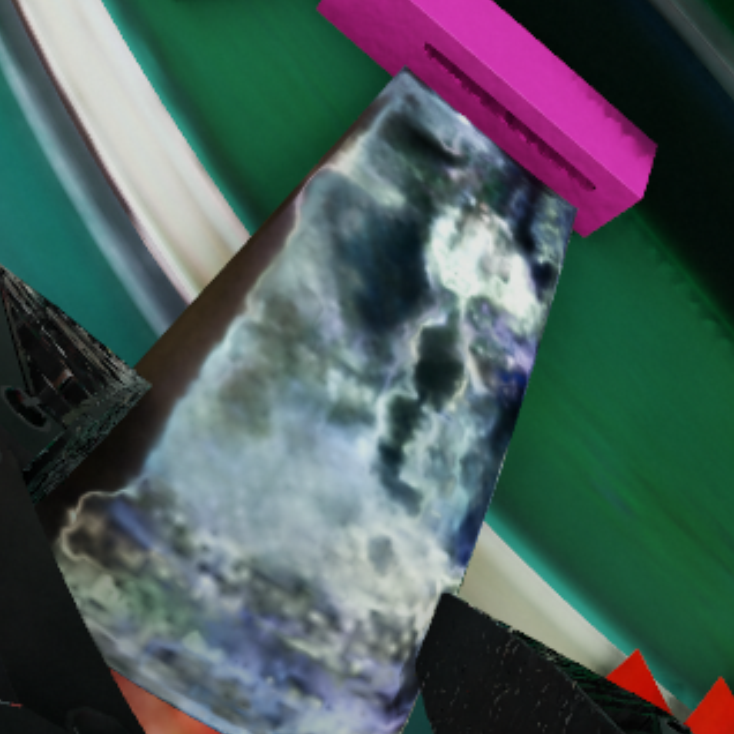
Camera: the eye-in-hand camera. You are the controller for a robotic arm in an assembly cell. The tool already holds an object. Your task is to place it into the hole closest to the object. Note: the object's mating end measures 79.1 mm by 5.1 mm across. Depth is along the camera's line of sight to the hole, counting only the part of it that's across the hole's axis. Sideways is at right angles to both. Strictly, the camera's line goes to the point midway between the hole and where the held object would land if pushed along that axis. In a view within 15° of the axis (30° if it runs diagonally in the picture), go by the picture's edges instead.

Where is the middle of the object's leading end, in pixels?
(491, 140)
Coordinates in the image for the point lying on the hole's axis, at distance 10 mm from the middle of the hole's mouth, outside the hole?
(499, 136)
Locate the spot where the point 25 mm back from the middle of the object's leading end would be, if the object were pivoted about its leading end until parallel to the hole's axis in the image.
(463, 185)
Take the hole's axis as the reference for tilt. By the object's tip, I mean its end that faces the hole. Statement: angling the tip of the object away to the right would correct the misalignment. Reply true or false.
true
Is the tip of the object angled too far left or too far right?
Too far left
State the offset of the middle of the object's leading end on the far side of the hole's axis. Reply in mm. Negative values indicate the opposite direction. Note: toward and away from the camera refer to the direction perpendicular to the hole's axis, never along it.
4.9
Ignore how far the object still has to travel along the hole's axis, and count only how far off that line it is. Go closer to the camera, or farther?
Closer.
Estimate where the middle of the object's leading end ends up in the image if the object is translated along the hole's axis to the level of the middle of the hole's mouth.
(500, 126)
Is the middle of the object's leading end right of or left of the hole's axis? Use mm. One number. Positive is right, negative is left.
-1.6
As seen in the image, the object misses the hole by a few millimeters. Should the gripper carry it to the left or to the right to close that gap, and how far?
To the right, 1.6 mm
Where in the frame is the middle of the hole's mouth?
(509, 119)
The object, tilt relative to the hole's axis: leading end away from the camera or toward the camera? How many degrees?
9 degrees away
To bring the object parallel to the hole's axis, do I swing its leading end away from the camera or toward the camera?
Toward
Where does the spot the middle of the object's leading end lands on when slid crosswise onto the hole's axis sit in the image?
(501, 133)
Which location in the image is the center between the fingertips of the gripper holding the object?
(280, 506)
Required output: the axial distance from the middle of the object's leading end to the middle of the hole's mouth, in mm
8.6
